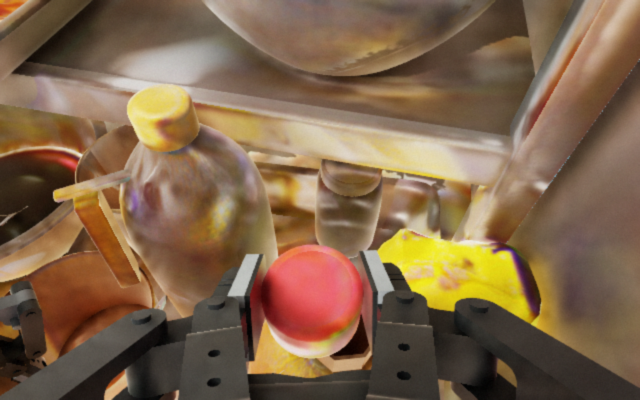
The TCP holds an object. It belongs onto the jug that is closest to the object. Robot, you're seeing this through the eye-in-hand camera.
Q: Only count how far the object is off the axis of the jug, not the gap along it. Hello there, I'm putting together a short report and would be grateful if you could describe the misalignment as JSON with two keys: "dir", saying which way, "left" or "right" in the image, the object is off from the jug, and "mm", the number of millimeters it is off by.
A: {"dir": "left", "mm": 12.6}
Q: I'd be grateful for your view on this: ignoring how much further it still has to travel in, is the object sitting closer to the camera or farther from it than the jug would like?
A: farther
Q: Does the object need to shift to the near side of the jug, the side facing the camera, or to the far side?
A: near
